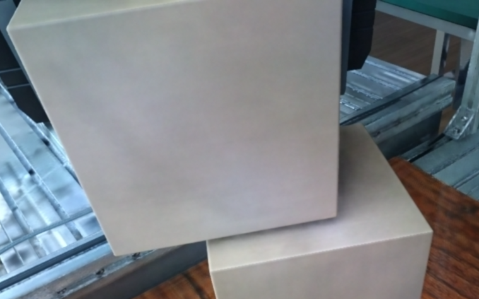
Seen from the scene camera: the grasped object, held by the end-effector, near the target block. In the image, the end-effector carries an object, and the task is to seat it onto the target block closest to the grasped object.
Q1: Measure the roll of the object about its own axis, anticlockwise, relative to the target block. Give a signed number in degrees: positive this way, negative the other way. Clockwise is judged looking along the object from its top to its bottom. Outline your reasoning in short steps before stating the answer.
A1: Across its bottom, its midline runs from (120, 186) to (312, 153)
Matched to the target block, that would run from (120, 186) to (312, 152)
So it's rolled about 1° clockwise
Final answer: -1
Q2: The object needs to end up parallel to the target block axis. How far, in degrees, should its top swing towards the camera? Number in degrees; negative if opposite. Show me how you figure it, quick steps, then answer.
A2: Bottom at (217, 169)
30 mm back along its center line: (198, 76)
If it were straight, that would be at (199, 73)
The difference has a component of 2.9 px nearer to the camera
At about 1.57 px/mm, that's 2.9 / 1.57 = 1.8 mm
Its top leans asin(1.8 / 30) = 3° that way, so its bottom points further from the camera
Final answer: -3
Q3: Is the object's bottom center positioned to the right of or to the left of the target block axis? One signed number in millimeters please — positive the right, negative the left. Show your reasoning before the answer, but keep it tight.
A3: Bottom at (217, 169), target block at (298, 184)
Gap along the axis ≈ 4.2 mm
Pushed straight on, it lands at (219, 180)
Its miss has a component of 78.2 px to the left
Scale that way ≈ 3.26 px/mm
Offset = 78.2 / 3.26 = 24.0 mm
Final answer: -24.0
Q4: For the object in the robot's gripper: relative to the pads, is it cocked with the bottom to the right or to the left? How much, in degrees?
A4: 0°
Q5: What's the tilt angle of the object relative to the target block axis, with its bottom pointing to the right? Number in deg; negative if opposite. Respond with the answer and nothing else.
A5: 1
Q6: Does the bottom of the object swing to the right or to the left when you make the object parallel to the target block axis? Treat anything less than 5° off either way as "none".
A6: none
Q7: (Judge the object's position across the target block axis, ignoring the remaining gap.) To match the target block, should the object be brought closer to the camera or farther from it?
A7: Closer
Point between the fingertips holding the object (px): (201, 92)
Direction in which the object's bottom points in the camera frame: [0.09, 0.68, 0.73]
